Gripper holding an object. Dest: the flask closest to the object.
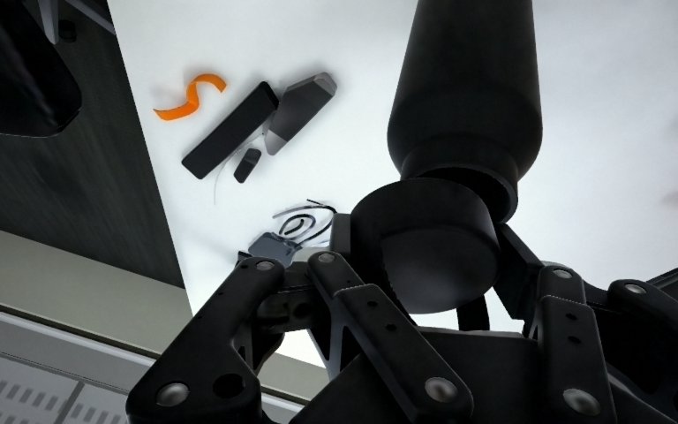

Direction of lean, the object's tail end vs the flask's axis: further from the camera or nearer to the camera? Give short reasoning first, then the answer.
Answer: If it were straight, the object would be seen about 56° from end-on
It's seen about 49° from end-on
Its tail end leans 56 - 49 = 7° nearer to the camera, so its leading end points further from the camera
Answer: nearer

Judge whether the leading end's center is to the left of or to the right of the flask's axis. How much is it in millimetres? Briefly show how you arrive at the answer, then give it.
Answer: Leading end at (416, 230), flask at (454, 203)
Gap along the axis ≈ 19.0 mm
Pushed straight on, it lands at (421, 196)
Its miss has a component of 33.9 px to the left
Scale that way ≈ 2.28 px/mm
Offset = 33.9 / 2.28 = 14.9 mm
Answer: left, 14.9 mm

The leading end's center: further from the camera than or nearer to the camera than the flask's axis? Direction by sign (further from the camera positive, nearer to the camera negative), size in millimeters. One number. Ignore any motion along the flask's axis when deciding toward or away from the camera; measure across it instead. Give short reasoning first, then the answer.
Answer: Leading end at (416, 230), flask at (454, 203)
Gap along the axis ≈ 19.0 mm
Pushed straight on, it lands at (421, 196)
Its miss has a component of 3.4 px nearer to the camera
Scale that way ≈ 1.4 px/mm
Offset = 3.4 / 1.4 = 2.4 mm
Answer: -2.4

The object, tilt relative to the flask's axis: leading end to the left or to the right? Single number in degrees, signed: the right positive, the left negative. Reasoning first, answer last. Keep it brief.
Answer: Leading end at (416, 230)
30 mm back along its center line: (423, 290)
If it were straight, that would be at (406, 294)
The difference has a component of 17.2 px to the right
At about 2.71 px/mm, that's 17.2 / 2.71 = 6.3 mm
Its tail end leans asin(6.3 / 30) = 12° that way, so its leading end points to the left
Answer: -12

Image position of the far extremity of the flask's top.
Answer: (448, 235)

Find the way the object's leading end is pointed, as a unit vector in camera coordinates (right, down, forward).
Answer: [0.04, -0.71, 0.70]

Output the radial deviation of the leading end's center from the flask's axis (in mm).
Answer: 15.0 mm

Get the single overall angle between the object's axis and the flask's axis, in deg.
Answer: 14 degrees
